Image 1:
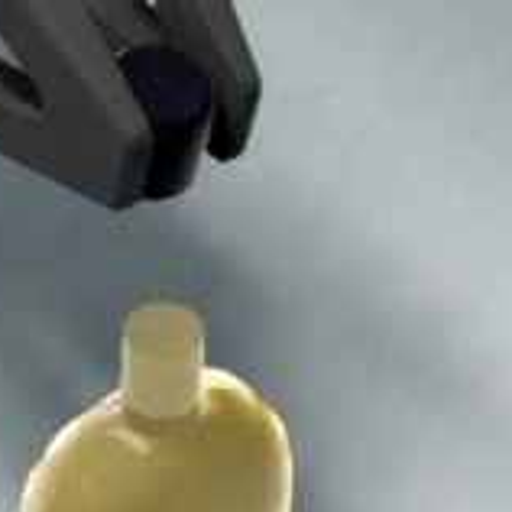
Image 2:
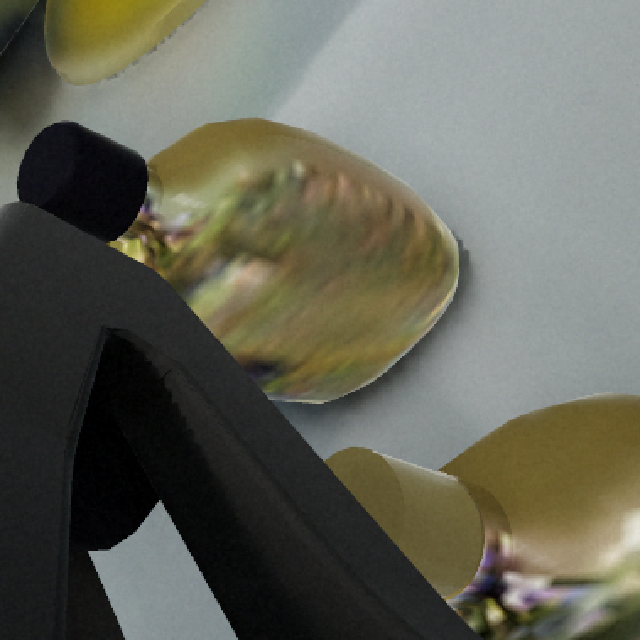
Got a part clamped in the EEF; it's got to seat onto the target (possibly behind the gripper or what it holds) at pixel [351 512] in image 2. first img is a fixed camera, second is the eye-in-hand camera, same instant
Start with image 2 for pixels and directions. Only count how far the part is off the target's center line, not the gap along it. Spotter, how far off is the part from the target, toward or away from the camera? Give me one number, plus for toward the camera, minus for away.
+4.0 mm
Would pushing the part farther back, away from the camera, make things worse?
No
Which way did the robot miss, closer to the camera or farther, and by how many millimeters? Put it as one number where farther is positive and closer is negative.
-4.0 mm
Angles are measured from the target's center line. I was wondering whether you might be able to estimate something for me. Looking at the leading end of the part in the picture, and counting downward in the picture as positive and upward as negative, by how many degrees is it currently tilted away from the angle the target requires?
+5.9°
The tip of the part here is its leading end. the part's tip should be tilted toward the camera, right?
no
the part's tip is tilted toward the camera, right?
yes
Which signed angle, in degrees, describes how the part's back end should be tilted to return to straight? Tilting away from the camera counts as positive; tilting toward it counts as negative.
-7.5°
